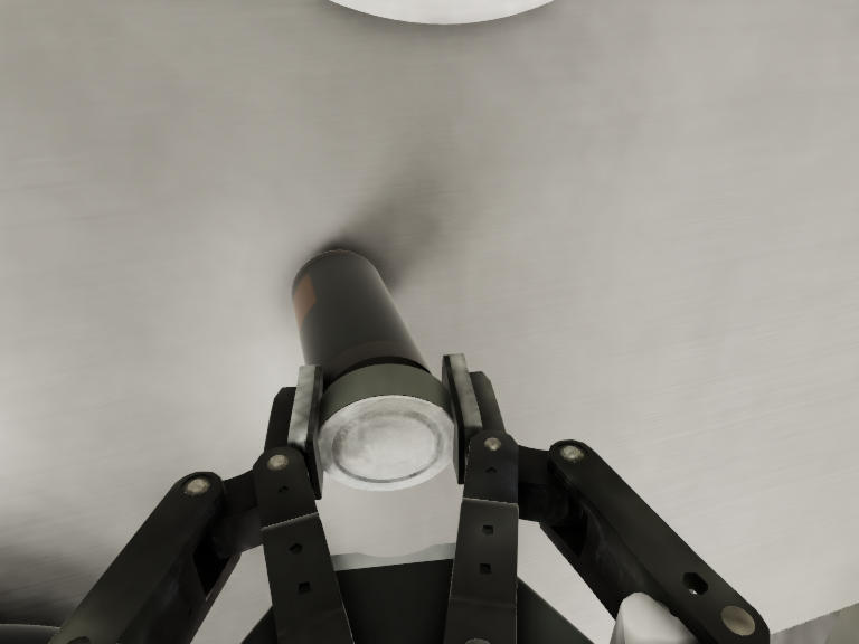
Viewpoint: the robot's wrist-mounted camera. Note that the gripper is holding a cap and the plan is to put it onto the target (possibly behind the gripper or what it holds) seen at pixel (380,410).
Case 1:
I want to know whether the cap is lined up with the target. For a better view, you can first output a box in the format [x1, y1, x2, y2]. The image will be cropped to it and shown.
[220, 280, 510, 570]
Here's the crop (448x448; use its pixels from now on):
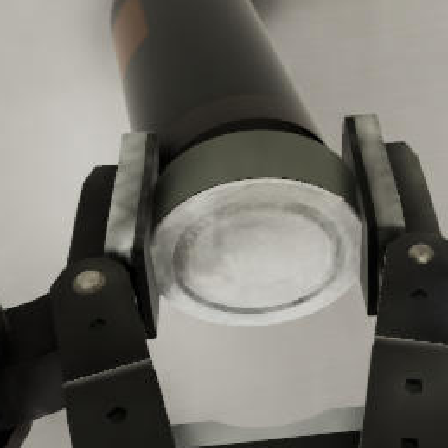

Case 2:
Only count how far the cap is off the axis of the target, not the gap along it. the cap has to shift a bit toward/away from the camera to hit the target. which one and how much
away, 6 mm

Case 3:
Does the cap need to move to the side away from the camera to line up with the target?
Yes

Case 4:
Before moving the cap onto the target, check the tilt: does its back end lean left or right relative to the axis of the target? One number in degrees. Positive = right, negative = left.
-12

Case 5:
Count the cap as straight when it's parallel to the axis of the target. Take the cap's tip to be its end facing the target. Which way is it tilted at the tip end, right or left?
right

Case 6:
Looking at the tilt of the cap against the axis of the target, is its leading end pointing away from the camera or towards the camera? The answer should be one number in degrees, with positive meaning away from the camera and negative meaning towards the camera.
-7

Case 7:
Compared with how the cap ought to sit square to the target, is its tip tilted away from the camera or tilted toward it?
Toward it
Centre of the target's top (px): (247, 201)
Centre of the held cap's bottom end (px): (255, 207)
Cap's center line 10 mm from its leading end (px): (258, 247)
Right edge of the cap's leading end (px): (357, 184)
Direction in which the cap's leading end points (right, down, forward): [-0.12, -0.62, 0.77]
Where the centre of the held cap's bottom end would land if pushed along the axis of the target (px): (243, 176)
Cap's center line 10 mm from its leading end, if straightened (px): (267, 239)
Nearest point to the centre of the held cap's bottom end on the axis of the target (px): (258, 232)
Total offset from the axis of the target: 6 mm
